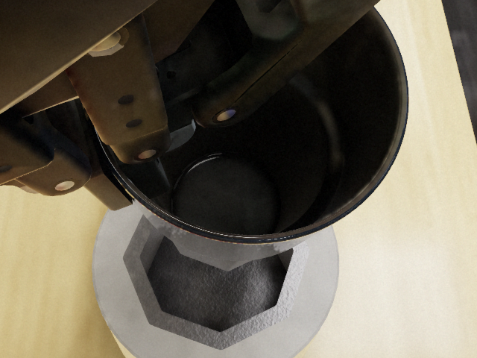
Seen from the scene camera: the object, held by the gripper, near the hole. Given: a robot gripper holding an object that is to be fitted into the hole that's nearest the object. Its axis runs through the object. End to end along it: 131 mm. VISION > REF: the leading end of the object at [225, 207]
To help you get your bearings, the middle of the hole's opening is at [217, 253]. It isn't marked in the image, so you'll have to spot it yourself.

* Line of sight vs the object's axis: 13°
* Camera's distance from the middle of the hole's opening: 27.2 cm
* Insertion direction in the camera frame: [-0.07, 0.51, 0.86]
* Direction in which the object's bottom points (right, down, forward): [-0.10, 0.33, 0.94]
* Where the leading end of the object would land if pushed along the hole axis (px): [224, 212]
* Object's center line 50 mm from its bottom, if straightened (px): [228, 149]
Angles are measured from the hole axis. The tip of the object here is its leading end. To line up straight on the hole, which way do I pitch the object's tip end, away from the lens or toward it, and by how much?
Toward the lens, 11°
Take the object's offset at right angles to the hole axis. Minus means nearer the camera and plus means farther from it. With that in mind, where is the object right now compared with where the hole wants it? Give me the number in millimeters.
+19.2 mm
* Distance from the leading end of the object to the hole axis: 19.4 mm
